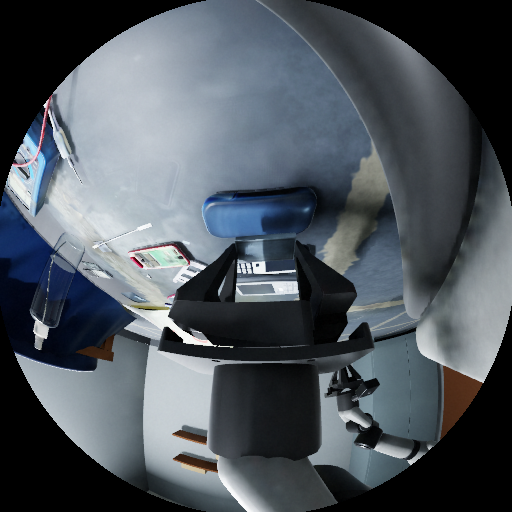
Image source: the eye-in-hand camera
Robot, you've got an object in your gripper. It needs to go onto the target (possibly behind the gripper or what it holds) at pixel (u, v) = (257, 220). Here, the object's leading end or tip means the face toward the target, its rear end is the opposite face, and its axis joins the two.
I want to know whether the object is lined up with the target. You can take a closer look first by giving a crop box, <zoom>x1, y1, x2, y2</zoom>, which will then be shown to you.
<zoom>190, 90, 430, 330</zoom>
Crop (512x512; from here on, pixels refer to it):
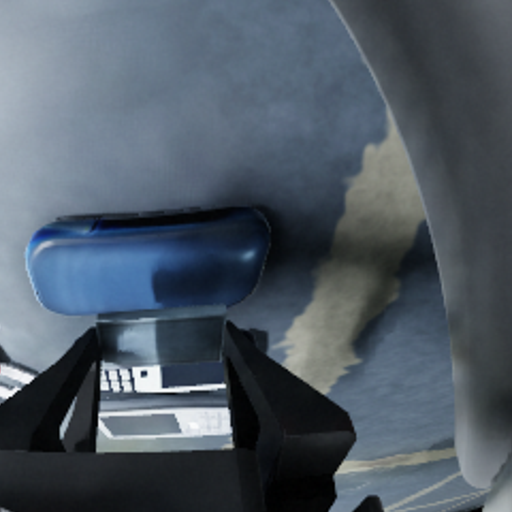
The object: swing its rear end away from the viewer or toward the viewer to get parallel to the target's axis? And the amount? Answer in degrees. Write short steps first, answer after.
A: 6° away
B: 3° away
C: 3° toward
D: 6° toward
If it were straight, the object would be seen about 53° from end-on
It's seen about 47° from end-on
Its rear end leans 53 - 47 = 6° toward the viewer, so its leading end points away from the viewer
Answer: A
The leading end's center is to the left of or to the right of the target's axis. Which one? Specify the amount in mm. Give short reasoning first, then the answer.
Leading end at (160, 334), target at (144, 278)
Gap along the axis ≈ 31.8 mm
Pushed straight on, it lands at (159, 279)
Its miss has a component of 15.5 px to the right
Scale that way ≈ 2.16 px/mm
Offset = 15.5 / 2.16 = 7.2 mm
Answer: 7.2 mm right
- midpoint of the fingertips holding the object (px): (160, 334)
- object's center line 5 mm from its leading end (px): (160, 343)
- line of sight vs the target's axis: 45°
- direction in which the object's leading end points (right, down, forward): [0.03, -0.76, 0.64]
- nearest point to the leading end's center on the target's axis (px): (142, 333)
